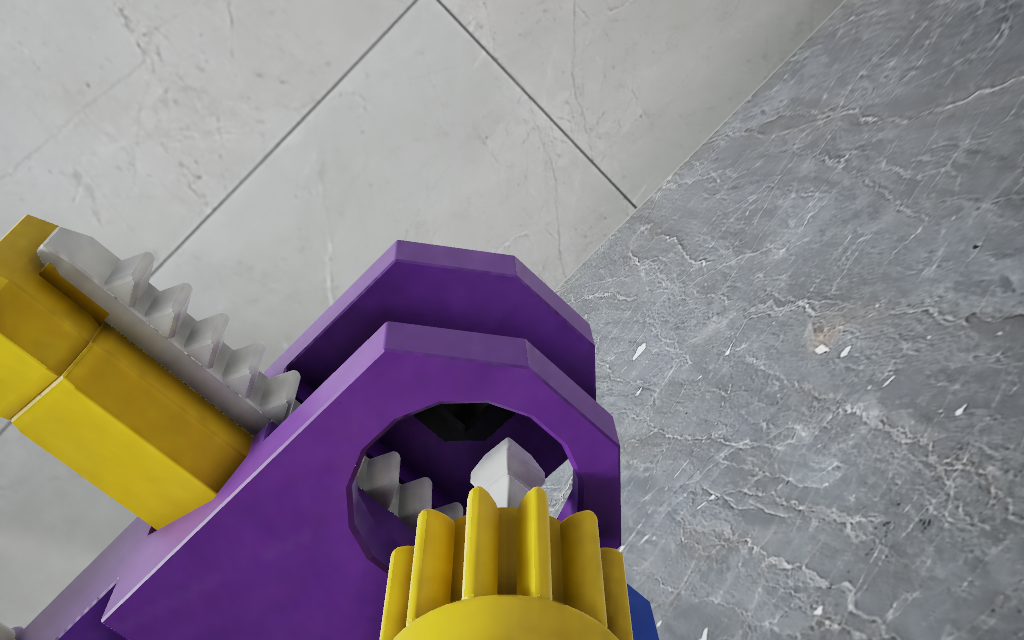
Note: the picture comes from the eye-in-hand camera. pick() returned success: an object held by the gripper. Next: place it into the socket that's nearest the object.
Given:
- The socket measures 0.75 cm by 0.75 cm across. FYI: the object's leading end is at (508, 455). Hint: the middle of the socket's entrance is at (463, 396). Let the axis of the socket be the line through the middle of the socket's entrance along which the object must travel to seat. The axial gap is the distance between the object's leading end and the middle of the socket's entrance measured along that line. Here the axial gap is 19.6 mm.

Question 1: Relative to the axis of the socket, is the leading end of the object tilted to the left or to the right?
right

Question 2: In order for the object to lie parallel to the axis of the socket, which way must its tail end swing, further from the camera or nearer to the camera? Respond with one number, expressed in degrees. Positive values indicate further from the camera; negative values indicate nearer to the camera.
-5

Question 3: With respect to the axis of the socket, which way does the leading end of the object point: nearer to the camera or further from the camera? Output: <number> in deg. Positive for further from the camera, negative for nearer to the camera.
-5

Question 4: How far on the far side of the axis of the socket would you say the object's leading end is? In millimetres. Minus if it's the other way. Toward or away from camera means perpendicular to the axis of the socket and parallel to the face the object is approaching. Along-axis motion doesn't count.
-2

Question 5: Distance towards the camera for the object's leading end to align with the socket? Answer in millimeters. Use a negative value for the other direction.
-2

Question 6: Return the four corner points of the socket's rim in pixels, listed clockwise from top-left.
(427, 396), (463, 363), (500, 396), (463, 427)

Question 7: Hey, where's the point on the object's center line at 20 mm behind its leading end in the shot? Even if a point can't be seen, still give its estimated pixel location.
(507, 560)

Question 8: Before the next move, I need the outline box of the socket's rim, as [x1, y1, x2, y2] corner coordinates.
[427, 363, 500, 427]

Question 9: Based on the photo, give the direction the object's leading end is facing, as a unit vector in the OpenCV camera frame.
[0.00, -0.51, 0.86]

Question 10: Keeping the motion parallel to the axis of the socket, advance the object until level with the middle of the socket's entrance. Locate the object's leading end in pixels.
(501, 383)

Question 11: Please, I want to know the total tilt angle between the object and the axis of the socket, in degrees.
6°
